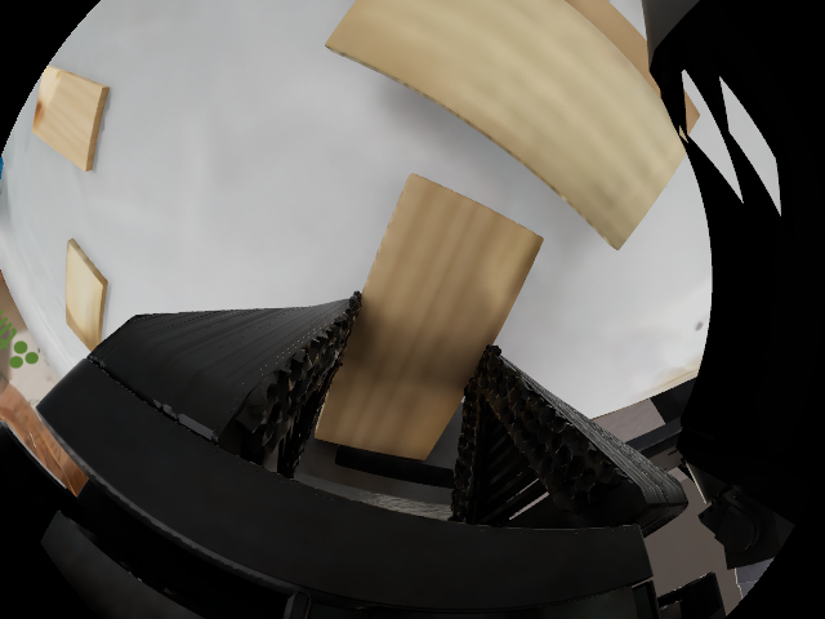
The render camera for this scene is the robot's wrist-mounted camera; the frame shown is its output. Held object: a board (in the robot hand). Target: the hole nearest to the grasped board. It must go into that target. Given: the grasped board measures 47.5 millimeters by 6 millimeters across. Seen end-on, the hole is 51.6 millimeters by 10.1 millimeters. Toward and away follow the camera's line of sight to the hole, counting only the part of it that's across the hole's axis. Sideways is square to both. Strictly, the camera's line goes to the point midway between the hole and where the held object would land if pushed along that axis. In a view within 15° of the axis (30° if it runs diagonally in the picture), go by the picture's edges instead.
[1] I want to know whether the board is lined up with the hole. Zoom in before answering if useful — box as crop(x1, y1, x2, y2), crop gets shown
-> crop(110, 120, 540, 550)
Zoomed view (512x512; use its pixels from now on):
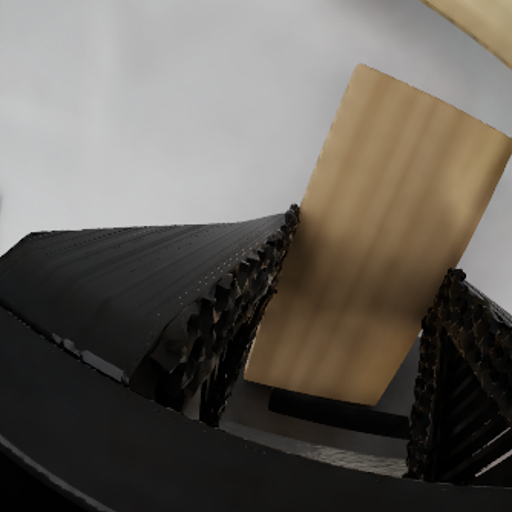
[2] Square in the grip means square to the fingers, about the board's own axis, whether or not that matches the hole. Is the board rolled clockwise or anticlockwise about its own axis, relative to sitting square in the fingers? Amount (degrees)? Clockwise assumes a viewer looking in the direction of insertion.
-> 9° anticlockwise
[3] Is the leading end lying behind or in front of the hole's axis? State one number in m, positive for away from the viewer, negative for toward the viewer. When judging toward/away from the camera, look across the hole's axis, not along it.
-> 0.0005
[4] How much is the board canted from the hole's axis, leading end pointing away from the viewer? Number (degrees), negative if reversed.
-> -12
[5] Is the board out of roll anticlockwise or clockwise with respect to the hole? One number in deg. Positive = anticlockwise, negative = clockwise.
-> 5
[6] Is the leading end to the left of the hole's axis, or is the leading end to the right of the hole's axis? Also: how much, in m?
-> 0.0141 m left
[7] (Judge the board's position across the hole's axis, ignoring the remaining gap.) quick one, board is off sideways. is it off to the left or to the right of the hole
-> to the left
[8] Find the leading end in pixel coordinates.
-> (311, 389)
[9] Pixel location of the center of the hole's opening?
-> (343, 416)
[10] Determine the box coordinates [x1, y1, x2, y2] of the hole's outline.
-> [267, 385, 410, 440]
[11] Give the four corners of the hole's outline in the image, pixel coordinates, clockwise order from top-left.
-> (272, 385), (408, 416), (410, 440), (267, 410)
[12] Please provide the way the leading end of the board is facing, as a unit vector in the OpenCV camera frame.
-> [-0.38, 0.88, 0.28]
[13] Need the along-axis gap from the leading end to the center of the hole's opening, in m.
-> 0.0016
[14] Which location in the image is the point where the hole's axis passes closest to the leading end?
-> (344, 414)
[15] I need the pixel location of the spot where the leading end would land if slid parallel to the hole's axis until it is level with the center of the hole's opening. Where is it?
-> (310, 391)
